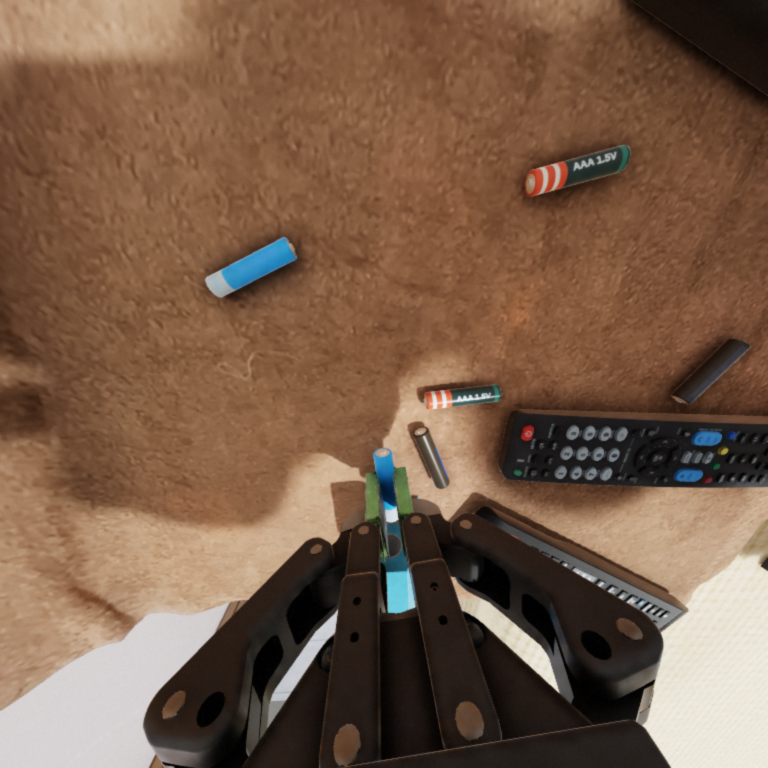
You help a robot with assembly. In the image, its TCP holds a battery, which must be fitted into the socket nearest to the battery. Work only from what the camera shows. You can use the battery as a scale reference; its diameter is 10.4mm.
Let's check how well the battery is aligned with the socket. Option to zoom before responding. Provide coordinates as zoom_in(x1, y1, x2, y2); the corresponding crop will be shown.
zoom_in(340, 420, 480, 560)
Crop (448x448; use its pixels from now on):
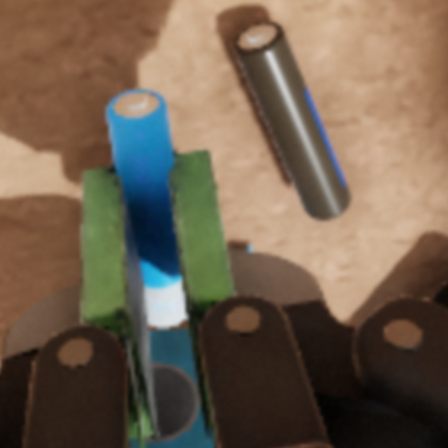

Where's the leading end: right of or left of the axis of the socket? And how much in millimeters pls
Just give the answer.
Right, 3 mm

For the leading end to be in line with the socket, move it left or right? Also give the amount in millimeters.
Left, 3 mm

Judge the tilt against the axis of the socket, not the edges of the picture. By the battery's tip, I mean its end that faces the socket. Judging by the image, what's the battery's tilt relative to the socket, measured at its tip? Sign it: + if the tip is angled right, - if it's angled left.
4°

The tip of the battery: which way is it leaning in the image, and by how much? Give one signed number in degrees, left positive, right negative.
-4°

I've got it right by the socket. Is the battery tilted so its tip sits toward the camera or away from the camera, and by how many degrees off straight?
Tip toward the camera, 2°

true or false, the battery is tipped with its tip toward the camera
true

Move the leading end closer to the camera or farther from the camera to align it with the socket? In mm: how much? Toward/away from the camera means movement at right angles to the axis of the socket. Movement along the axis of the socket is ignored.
Closer, 10 mm

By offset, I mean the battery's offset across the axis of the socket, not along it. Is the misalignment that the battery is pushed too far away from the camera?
Yes
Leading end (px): (166, 306)
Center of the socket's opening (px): (155, 401)
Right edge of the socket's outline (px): (195, 398)
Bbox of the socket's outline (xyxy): [116, 367, 195, 438]
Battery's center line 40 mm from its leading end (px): (138, 120)
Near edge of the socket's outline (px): (158, 438)
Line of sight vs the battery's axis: 46 deg
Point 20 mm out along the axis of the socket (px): (149, 313)
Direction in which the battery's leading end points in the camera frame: [0.13, 0.94, 0.30]
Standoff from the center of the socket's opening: 11 mm
